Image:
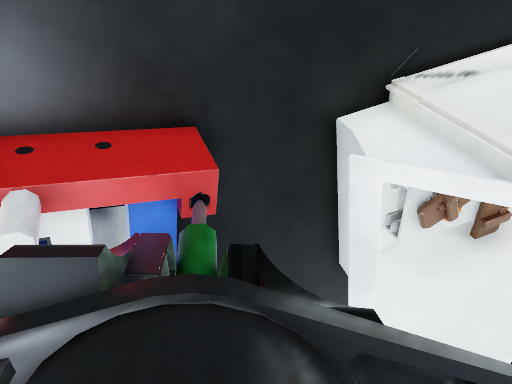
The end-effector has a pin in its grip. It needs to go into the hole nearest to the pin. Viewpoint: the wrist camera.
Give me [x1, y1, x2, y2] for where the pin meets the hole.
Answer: [150, 180, 250, 280]
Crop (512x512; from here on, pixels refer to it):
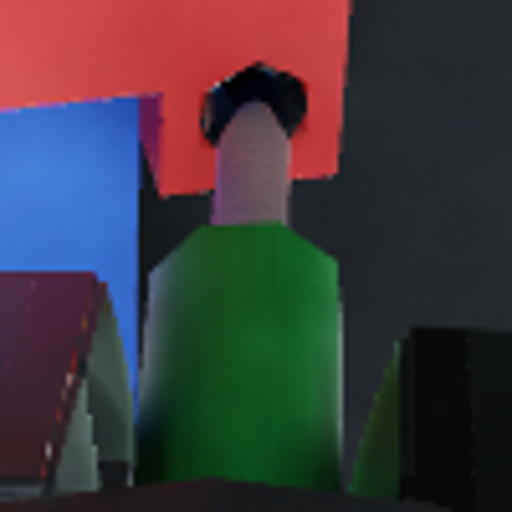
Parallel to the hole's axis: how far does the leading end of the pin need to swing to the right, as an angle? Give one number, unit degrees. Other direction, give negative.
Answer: -14
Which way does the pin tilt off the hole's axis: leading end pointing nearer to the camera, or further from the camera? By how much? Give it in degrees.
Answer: 6° further
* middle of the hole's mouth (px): (253, 113)
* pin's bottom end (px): (255, 113)
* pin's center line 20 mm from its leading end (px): (248, 257)
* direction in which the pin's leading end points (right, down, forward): [-0.09, -0.54, 0.83]
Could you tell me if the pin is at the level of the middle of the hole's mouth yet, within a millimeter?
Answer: yes
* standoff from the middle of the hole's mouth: 0.3 mm
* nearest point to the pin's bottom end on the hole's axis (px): (254, 115)
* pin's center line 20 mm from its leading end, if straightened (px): (317, 256)
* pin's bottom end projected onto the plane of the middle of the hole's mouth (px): (254, 111)
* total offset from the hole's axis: 0.2 mm
